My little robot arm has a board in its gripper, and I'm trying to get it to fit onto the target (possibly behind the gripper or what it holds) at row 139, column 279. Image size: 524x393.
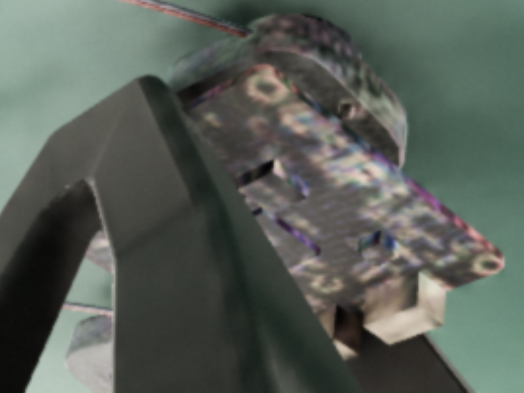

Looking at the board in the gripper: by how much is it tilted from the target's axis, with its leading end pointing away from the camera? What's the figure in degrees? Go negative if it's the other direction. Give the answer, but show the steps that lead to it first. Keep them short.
If it were straight, the board would be seen about 53° from end-on
It's seen about 55° from end-on
Its rear end leans 55 - 53 = 2° away from the camera, so its leading end points toward the camera
So: -2
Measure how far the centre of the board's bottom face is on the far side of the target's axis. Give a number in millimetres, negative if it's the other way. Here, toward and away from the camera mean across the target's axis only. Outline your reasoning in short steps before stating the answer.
Leading end at (261, 224), target at (279, 139)
Gap along the axis ≈ 12.1 mm
Pushed straight on, it lands at (278, 141)
Its miss has a component of 2.1 px away from the camera
Scale that way ≈ 5.7 px/mm
Offset = 2.1 / 5.7 = 0.4 mm
So: 0.4
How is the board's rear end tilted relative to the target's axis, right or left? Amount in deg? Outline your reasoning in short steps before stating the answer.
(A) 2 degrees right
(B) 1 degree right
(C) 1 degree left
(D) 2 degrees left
Leading end at (261, 224)
10 mm back along its center line: (248, 303)
If it were straight, that would be at (245, 301)
The difference has a component of 3.7 px right
At about 9.75 px/mm, that's 3.7 / 9.75 = 0.4 mm
Its rear end leans asin(0.4 / 10) = 2° that way, so its leading end points left
So: A
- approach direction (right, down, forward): [0.13, -0.74, 0.66]
